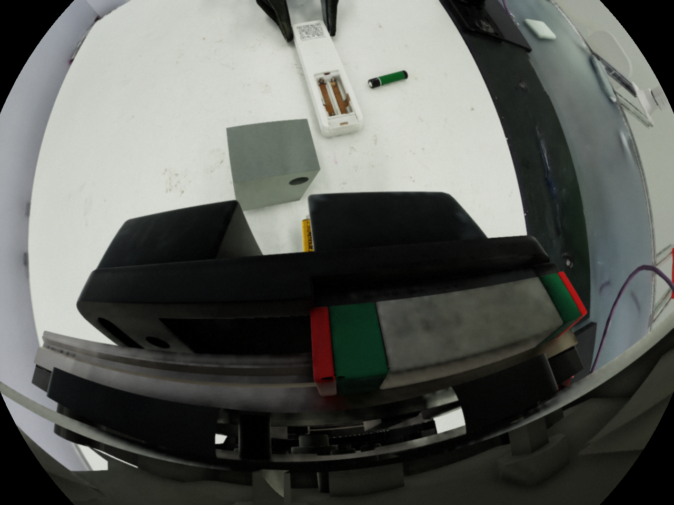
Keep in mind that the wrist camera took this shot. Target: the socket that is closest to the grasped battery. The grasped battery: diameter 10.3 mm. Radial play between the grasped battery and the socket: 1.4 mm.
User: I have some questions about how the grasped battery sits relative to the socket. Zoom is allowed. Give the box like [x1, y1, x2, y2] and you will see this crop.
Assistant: [260, 150, 360, 250]
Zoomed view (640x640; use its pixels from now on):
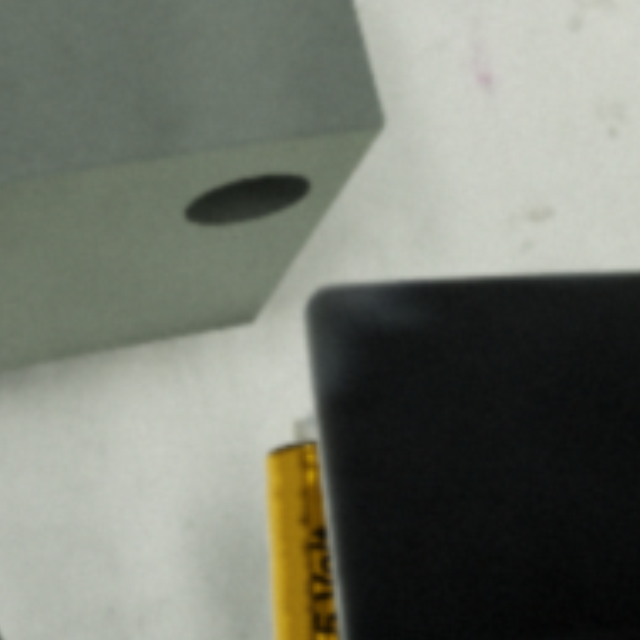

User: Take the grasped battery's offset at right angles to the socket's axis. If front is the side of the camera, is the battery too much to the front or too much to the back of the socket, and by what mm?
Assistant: Too much to the back, 2.4 mm.

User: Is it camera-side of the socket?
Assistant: No.

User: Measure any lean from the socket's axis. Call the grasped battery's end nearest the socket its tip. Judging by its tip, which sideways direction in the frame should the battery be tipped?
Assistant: Left

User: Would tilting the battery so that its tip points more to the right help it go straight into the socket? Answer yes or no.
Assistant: no

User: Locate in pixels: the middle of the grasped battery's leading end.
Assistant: (314, 452)

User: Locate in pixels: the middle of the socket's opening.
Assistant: (247, 200)

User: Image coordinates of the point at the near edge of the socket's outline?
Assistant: (242, 179)

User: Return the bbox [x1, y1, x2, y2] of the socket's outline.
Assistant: [184, 174, 310, 225]

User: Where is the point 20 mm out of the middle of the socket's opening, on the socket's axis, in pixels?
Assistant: (292, 387)

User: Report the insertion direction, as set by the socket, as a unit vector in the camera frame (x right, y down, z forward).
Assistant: [-0.25, -0.97, 0.02]

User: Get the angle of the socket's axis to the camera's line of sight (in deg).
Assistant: 71

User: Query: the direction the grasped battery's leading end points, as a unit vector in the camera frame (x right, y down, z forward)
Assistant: [-0.07, -0.99, 0.11]

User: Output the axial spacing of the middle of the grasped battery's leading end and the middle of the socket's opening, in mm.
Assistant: 26.3

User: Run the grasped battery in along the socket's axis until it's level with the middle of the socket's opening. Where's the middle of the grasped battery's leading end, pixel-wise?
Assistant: (255, 206)

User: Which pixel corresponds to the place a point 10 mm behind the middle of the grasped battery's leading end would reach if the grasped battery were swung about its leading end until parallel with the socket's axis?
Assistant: (339, 549)
